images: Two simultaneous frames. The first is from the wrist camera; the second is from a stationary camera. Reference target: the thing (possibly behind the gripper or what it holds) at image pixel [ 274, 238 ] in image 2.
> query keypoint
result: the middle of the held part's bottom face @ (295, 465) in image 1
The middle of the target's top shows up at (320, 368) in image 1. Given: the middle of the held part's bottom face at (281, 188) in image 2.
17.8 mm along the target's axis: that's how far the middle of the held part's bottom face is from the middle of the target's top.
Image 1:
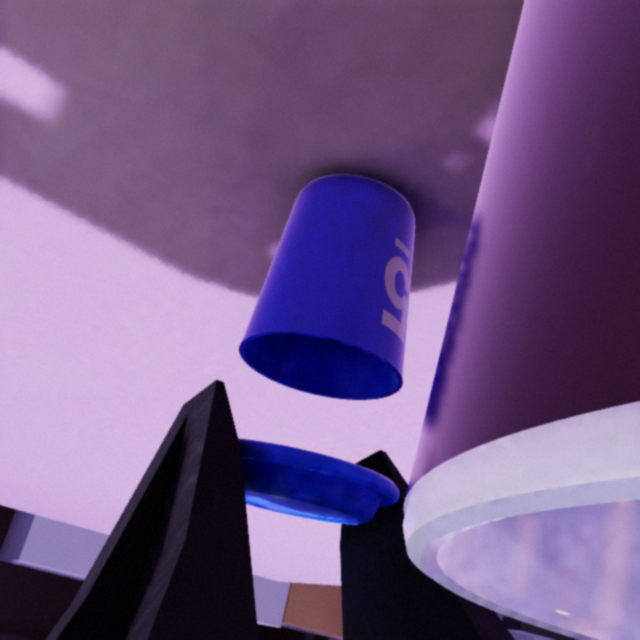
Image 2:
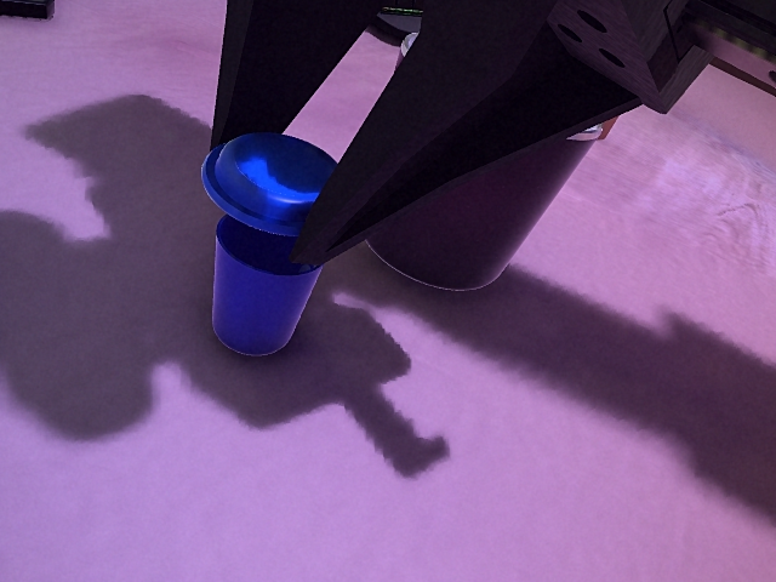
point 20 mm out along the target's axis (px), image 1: (296, 474)
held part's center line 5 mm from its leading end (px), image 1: (289, 493)
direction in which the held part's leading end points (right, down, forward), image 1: [0.21, -0.92, 0.35]
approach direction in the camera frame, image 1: [0.21, -0.89, 0.41]
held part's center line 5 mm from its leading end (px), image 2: (284, 172)
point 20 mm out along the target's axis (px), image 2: (289, 176)
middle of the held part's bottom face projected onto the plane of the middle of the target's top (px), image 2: (267, 244)
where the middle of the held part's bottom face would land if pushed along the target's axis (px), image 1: (316, 374)

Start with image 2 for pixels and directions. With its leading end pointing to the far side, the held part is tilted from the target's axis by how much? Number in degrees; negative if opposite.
3.9

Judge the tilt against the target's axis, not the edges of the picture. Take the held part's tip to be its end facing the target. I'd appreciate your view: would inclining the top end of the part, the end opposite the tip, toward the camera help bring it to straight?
No

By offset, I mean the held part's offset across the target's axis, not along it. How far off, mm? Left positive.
1.3 mm

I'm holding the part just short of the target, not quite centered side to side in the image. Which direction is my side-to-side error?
Leftward.

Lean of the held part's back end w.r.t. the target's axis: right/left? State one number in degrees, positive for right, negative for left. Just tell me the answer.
-0.6

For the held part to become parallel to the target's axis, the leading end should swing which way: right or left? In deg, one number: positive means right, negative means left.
-0.6

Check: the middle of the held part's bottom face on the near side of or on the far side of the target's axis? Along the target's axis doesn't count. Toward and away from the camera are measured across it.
near side

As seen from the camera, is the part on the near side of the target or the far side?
near

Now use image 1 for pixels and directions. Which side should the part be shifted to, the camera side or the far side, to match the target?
The camera side, 3.5 mm.

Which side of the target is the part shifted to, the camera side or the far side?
The far side, 3.5 mm.
